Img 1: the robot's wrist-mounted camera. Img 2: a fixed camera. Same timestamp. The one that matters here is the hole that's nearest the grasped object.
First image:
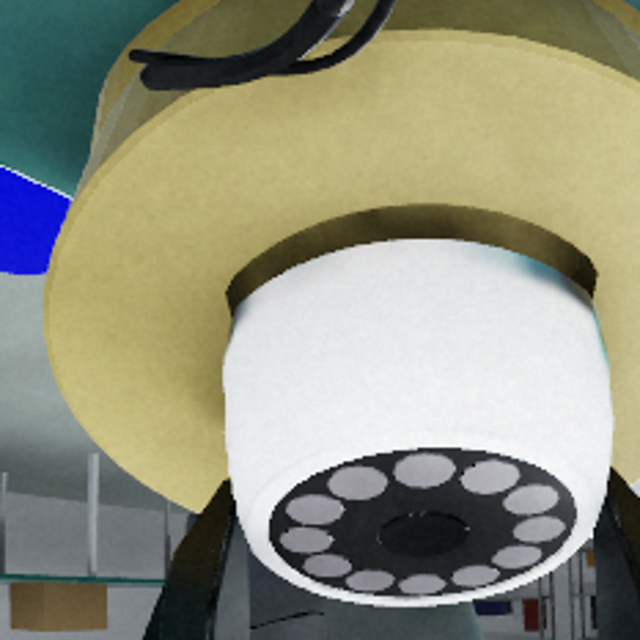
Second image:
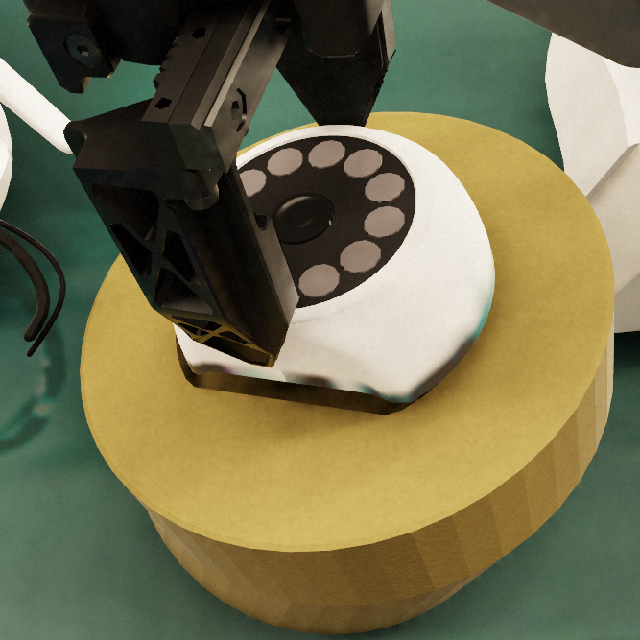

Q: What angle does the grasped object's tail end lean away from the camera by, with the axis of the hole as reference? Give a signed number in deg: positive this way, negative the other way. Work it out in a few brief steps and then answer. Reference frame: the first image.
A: Leading end at [414, 402]
20 mm back along its center line: [420, 491]
If it were straight, that would be at [421, 490]
The difference has a component of 0.0 px farther from the camera
At about 2.97 px/mm, that's 0.0 / 2.97 = 0.0 mm
Its tail end leans asin(0.0 / 20) = 0° that way
So: 0
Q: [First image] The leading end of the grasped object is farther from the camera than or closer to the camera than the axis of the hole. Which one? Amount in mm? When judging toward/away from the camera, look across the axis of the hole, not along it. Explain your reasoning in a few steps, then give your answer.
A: The first image: leading end at [414, 402], hole at [414, 379]
The second image: leading end at [330, 293], hole at [323, 298]
Let g be the gap along the axis, d the offset away from the first image's camera, and s the offset to the right in the first image
s ≈ -0.5 mm
In the first image it looks 4.4 mm out along the axis: 0.77 g + 0.64 d = 4.4
In the second image it looks 0.7 mm out along the axis: 0.66 g - 0.39 d + 0.64 s = 0.7
Solving: g = 3.3 mm, d = 2.9 mm
So: farther, 2.9 mm
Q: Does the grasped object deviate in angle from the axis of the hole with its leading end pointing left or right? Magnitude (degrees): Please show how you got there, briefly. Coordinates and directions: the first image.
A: Leading end at [414, 402]
20 mm back along its center line: [420, 491]
If it were straight, that would be at [421, 490]
The difference has a component of 1.6 px left
At about 5.64 px/mm, that's 1.6 / 5.64 = 0.3 mm
Its tail end leans asin(0.3 / 20) = 1° that way, so its leading end points right
So: right, 1°
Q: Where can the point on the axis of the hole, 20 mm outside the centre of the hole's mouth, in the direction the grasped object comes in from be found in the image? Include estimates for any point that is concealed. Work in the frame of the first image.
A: [422, 466]
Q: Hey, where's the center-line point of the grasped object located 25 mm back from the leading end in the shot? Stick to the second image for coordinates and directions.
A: [305, 228]
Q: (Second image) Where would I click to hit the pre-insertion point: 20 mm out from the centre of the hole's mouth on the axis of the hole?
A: [303, 248]
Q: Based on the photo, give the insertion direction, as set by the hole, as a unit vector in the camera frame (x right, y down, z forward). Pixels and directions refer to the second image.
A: [0.32, 0.54, 0.78]
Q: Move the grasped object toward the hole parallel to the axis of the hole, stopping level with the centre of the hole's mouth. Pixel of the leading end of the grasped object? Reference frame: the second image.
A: [333, 300]
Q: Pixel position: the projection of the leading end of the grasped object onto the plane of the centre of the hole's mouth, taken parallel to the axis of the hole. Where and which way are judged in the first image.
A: [413, 389]
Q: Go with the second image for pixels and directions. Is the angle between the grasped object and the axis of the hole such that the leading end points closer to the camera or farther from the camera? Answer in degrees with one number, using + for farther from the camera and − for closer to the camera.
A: 1
